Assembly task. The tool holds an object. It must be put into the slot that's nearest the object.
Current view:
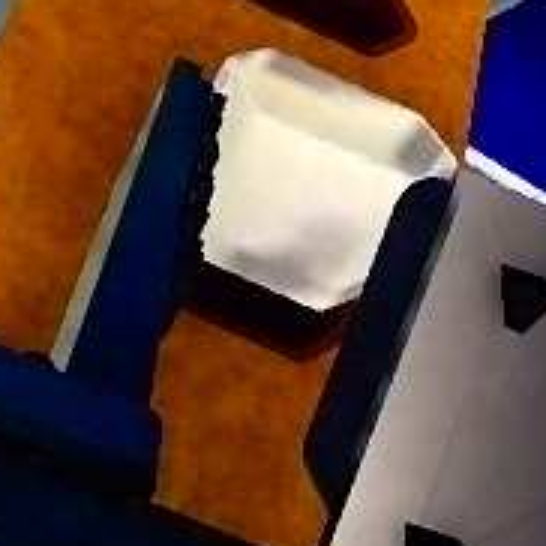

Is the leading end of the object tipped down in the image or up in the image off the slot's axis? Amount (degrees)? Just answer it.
15° down
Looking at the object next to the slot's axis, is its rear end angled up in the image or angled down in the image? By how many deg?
15° up
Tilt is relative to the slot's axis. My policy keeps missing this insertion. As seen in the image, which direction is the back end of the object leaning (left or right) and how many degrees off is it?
Right, 4 degrees
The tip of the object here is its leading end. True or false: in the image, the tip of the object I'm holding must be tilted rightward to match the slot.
True
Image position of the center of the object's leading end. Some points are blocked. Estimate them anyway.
[253, 245]
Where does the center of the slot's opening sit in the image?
[231, 265]
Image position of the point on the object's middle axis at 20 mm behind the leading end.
[308, 163]
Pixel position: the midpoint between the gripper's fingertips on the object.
[294, 193]
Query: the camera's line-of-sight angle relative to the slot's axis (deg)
28
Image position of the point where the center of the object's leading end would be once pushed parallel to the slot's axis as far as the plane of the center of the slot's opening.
[231, 268]
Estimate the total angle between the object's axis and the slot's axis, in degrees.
15
